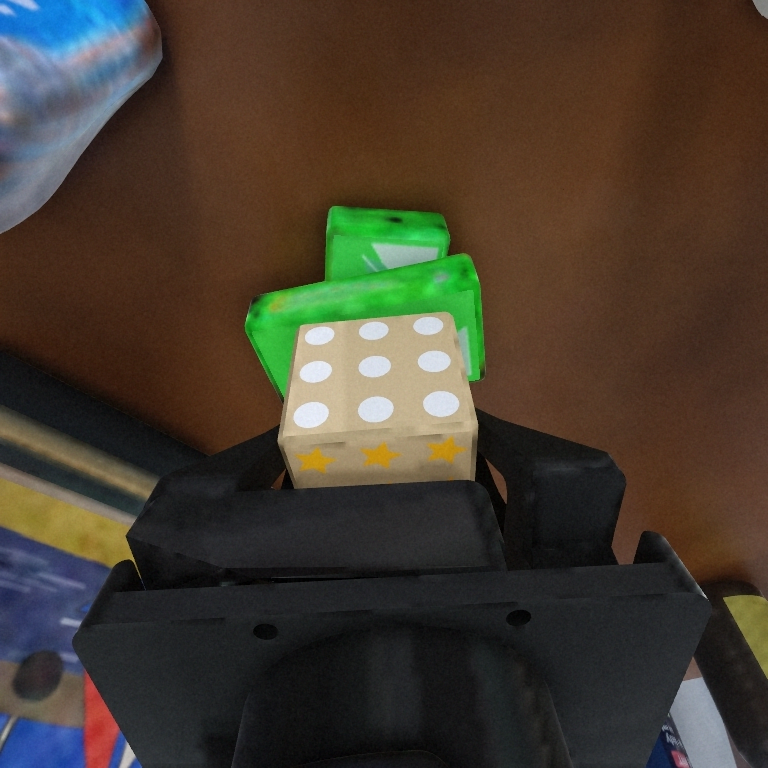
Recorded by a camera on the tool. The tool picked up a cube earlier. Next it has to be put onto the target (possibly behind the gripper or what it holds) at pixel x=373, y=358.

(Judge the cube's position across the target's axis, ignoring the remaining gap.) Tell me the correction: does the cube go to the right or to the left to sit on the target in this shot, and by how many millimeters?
To the left, 2.6 millimeters
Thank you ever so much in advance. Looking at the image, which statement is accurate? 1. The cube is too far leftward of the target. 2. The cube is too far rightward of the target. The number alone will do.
2
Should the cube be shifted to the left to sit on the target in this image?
Yes
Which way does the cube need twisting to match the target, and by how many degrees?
Counterclockwise, 6°
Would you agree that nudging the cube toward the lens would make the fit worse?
No
